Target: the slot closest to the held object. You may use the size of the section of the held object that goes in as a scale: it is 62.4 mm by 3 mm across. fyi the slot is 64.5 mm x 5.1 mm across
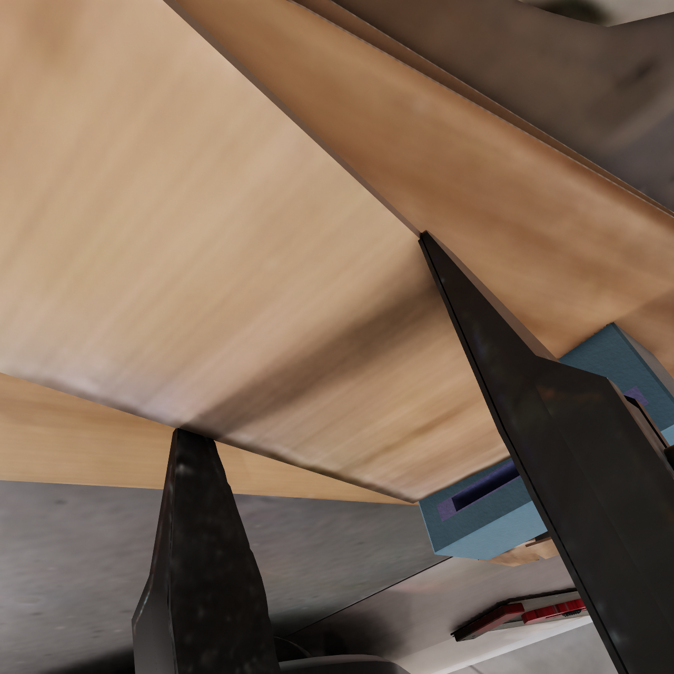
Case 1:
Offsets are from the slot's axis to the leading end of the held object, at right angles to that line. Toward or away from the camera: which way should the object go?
Away from the camera
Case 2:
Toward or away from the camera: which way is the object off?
Toward the camera
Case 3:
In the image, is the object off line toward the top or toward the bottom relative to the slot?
Toward the bottom
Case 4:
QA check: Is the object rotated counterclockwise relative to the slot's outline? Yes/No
No
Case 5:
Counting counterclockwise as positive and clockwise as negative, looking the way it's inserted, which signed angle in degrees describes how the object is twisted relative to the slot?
-3°
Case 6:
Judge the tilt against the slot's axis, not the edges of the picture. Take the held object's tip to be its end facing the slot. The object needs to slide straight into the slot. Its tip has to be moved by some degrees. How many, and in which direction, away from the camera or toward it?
5 degrees, toward the camera.
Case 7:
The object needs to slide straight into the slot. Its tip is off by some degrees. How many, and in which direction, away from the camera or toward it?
5 degrees, away from the camera.
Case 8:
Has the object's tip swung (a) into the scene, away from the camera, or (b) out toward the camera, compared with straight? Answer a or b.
a
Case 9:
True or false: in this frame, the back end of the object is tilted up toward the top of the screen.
True
